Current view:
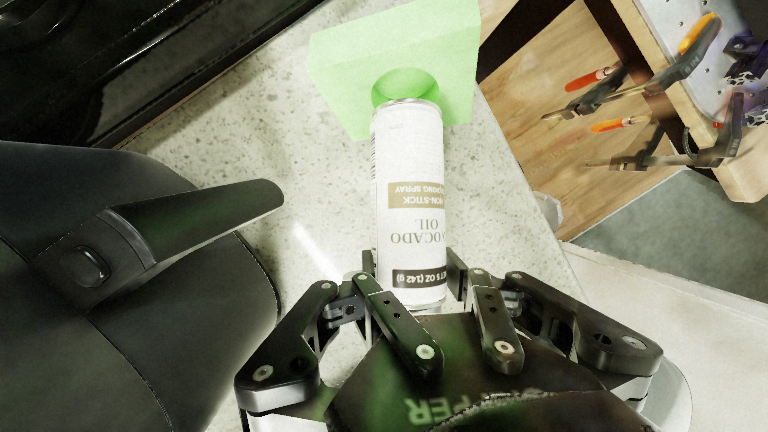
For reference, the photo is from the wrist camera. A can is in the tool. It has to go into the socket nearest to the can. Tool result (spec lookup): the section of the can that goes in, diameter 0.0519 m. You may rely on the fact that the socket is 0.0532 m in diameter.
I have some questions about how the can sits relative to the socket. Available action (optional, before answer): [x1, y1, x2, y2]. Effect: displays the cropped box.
[180, 0, 590, 410]
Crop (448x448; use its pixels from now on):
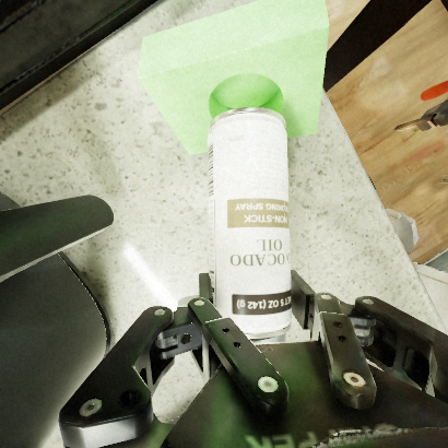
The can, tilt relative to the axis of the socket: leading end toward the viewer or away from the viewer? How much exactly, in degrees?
15° toward
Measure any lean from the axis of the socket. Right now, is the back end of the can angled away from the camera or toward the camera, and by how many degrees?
Away from the camera, 15 degrees
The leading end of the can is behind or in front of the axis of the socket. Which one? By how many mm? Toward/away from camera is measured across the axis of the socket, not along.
6.3 mm in front
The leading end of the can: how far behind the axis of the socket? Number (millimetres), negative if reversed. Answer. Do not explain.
-6.3
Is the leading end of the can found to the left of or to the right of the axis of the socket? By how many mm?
0.3 mm right
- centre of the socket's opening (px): [245, 107]
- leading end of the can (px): [246, 127]
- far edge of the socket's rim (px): [245, 132]
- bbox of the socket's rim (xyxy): [208, 72, 283, 132]
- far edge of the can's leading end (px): [246, 143]
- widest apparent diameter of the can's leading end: 78 px
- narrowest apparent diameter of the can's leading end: 37 px
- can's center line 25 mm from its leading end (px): [247, 164]
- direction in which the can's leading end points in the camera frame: [-0.02, -1.00, 0.04]
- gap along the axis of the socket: 23.4 mm
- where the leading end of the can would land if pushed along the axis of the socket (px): [245, 100]
